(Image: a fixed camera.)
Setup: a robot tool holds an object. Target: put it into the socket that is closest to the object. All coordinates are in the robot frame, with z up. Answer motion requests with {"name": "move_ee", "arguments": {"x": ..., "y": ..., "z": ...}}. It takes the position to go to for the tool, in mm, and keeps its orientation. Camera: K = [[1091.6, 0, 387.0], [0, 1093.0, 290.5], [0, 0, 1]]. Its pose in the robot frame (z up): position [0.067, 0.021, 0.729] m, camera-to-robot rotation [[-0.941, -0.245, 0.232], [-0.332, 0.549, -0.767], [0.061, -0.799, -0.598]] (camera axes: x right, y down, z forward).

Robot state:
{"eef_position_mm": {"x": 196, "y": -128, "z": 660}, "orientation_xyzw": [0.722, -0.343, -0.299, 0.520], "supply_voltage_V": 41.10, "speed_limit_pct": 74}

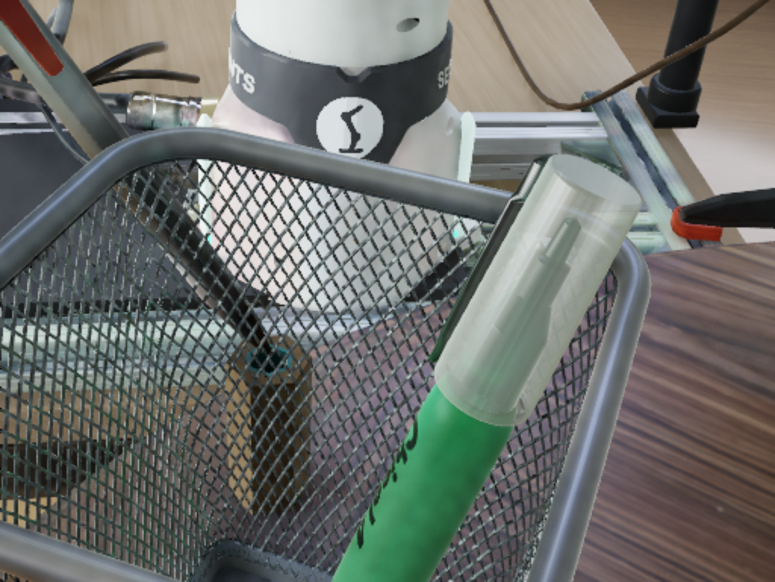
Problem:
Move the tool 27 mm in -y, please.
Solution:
{"name": "move_ee", "arguments": {"x": 196, "y": -155, "z": 660}}
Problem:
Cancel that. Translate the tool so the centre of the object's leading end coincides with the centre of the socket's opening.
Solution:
{"name": "move_ee", "arguments": {"x": 196, "y": -128, "z": 658}}
